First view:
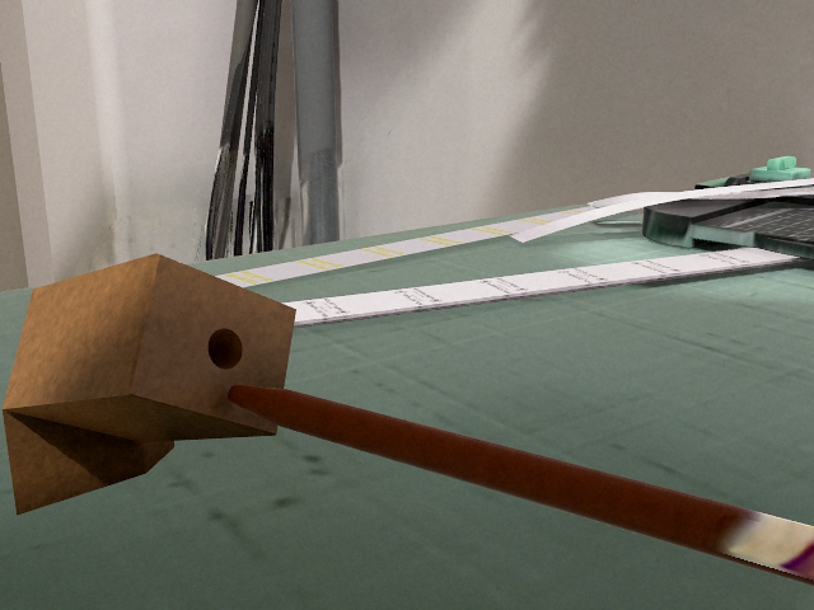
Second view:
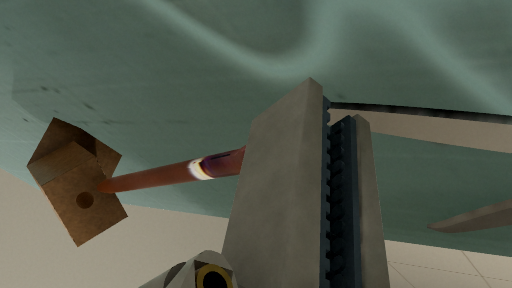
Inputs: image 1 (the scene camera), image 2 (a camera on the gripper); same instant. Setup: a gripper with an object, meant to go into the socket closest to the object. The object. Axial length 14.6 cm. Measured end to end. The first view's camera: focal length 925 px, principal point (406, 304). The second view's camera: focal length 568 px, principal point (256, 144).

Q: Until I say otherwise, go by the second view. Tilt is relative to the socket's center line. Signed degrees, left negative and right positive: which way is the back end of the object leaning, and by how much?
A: +6°

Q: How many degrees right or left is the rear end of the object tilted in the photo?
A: 6° right.

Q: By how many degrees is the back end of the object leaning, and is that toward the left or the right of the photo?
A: 6°, toward the right.

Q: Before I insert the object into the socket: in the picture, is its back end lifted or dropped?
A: Lifted

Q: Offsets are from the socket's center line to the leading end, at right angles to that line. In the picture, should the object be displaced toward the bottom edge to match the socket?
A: Yes

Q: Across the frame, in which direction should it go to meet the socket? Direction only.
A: left
